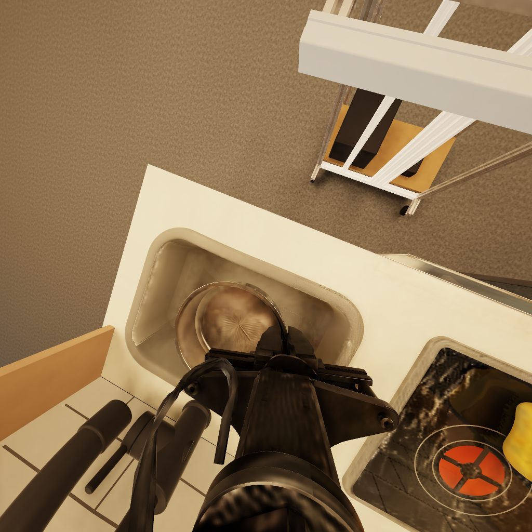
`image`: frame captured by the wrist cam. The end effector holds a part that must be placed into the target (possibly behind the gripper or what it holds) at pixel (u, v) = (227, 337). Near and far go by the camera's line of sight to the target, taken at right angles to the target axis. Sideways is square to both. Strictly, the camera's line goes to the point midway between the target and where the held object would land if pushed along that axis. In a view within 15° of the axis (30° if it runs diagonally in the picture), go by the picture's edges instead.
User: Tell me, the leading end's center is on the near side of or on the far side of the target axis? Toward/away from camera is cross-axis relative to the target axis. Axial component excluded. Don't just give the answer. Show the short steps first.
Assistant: Leading end at x=239, y=324, target at x=227, y=337
Gap along the axis ≈ 8.9 mm
Pushed straight in, it lands at x=242, y=320
Its miss has a component of 22.2 px to the near side
Scale that way ≈ 0.86 px/mm
Offset = 22.2 / 0.86 = 25.8 mm
Final answer: near side
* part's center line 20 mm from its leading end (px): x=231, y=335
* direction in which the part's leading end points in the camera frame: [0.16, -0.09, 0.98]
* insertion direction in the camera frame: [0.16, -0.08, 0.98]
